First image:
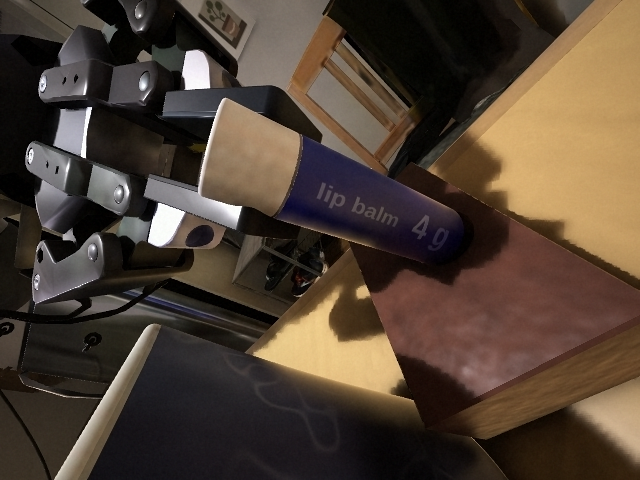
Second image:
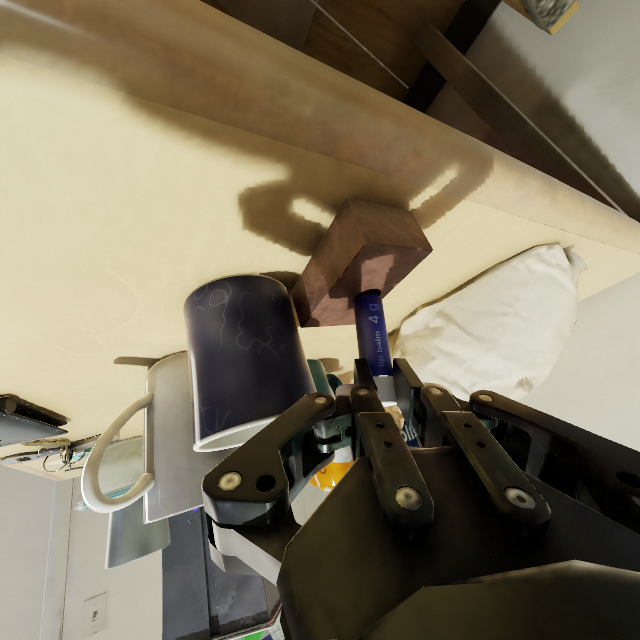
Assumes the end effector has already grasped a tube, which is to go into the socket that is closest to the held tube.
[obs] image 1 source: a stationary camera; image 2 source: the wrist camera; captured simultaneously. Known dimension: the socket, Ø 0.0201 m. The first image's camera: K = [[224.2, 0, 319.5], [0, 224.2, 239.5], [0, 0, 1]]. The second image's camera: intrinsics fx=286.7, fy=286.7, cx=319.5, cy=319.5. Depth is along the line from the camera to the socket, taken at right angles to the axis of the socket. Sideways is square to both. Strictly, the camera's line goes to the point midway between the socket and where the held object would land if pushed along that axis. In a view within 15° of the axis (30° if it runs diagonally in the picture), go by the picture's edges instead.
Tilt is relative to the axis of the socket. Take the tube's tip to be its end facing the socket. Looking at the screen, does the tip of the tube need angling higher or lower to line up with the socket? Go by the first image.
Lower
